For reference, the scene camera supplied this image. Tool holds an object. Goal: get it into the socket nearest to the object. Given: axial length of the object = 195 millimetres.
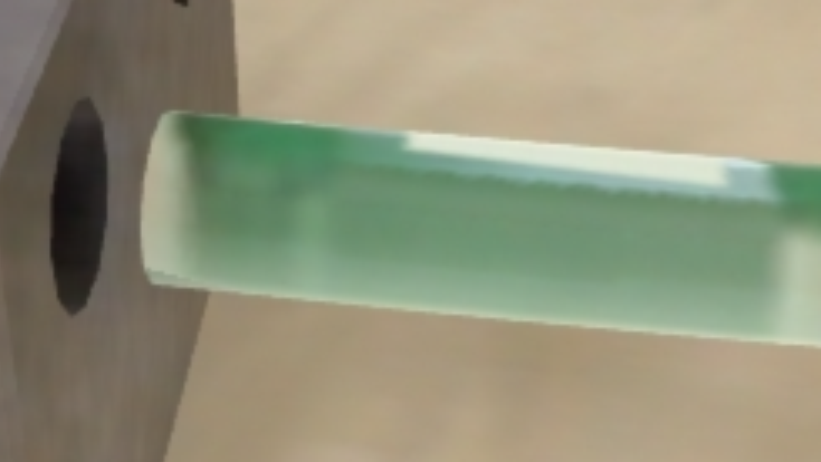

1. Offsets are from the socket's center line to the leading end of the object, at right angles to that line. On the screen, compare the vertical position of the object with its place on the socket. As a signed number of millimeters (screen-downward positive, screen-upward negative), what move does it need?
+0.8 mm
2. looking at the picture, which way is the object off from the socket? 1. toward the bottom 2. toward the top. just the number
2
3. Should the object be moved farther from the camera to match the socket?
No
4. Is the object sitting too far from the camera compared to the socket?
Yes
